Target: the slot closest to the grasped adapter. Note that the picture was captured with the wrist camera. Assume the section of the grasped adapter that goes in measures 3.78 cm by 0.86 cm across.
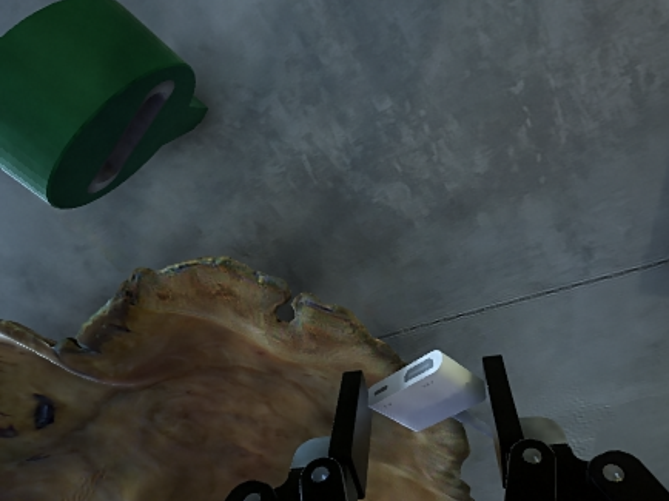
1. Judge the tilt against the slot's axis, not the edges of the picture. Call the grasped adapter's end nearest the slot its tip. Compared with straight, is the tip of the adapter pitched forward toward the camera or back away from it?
The tip is pitched forward toward the camera.
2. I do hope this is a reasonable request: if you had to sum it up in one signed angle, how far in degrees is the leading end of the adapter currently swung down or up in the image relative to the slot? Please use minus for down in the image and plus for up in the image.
-6°
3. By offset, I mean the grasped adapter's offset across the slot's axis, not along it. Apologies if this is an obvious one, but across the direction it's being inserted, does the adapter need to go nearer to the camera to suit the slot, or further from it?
further
